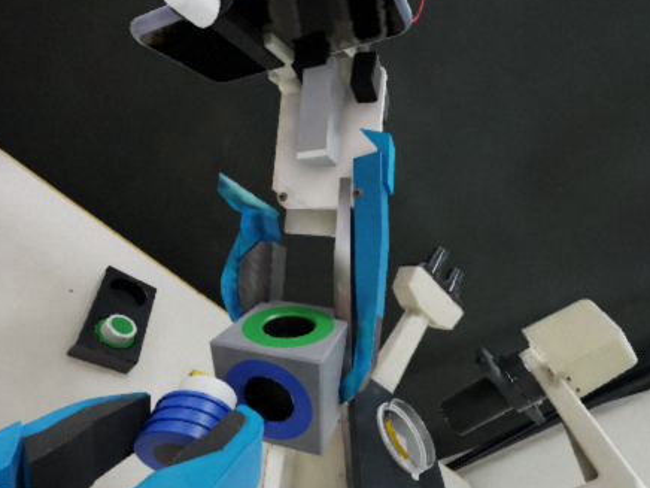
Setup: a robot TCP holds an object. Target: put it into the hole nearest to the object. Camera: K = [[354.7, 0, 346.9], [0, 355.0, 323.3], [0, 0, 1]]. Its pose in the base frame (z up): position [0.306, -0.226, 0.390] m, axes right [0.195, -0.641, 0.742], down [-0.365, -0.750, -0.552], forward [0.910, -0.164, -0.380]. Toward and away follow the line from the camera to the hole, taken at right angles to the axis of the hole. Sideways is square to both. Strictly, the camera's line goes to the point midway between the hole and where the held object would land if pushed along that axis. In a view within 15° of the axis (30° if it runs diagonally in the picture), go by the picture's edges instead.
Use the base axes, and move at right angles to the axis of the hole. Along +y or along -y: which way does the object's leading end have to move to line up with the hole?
-y
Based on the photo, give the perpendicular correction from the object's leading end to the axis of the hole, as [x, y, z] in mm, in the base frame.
[-1.2, -26.8, 10.7]
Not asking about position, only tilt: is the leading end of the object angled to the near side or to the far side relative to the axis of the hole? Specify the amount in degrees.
2 degrees to the near side
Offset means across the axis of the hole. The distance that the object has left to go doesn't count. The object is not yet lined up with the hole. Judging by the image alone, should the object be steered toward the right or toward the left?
Toward the right
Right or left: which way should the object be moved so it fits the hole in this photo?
right
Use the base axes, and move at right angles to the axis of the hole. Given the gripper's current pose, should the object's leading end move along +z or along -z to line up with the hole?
+z
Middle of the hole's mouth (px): (266, 401)
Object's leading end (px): (208, 393)
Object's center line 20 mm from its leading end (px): (194, 424)
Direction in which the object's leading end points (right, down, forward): [0.05, -0.62, 0.78]
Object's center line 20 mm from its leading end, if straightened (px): (184, 417)
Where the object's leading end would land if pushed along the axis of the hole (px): (225, 377)
